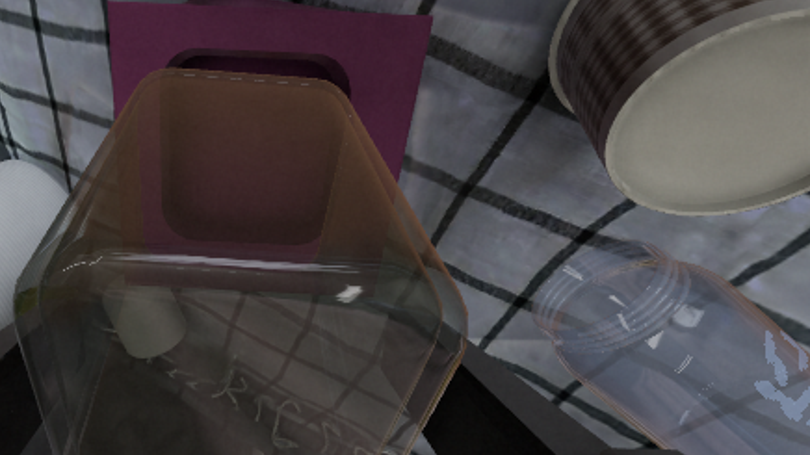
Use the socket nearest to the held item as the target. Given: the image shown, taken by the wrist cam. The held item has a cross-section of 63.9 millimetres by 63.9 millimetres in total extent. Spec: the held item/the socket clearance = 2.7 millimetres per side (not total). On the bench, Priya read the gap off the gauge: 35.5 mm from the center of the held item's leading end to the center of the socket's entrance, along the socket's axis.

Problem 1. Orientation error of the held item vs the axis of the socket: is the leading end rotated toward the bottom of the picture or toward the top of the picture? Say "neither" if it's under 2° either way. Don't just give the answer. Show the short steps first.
Leading end at (235, 187)
50 mm back along its center line: (233, 273)
If it were straight, that would be at (235, 229)
The difference has a component of 45.1 px toward the bottom of the picture
At about 4.46 px/mm, that's 45.1 / 4.46 = 10.1 mm
Its rear end leans asin(10.1 / 50) = 12° that way, so its leading end points toward the top of the picture
So: Up
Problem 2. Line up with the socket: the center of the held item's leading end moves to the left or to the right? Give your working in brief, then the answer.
Leading end at (235, 187), socket at (250, 155)
Gap along the axis ≈ 35.5 mm
Pushed straight in, it lands at (235, 171)
Its miss has a component of 14.7 px to the left
Scale that way ≈ 2.59 px/mm
Offset = 14.7 / 2.59 = 5.7 mm
So: Right
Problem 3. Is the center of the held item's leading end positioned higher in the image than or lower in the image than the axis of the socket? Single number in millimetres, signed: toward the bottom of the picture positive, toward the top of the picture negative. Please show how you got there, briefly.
Leading end at (235, 187), socket at (250, 155)
Gap along the axis ≈ 35.5 mm
Pushed straight in, it lands at (235, 171)
Its miss has a component of 15.6 px toward the bottom of the picture
Scale that way ≈ 2.71 px/mm
Offset = 15.6 / 2.71 = 5.8 mm
So: 5.8
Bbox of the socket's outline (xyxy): [158, 46, 357, 246]
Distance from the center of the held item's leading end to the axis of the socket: 8.1 mm
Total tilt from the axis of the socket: 12°
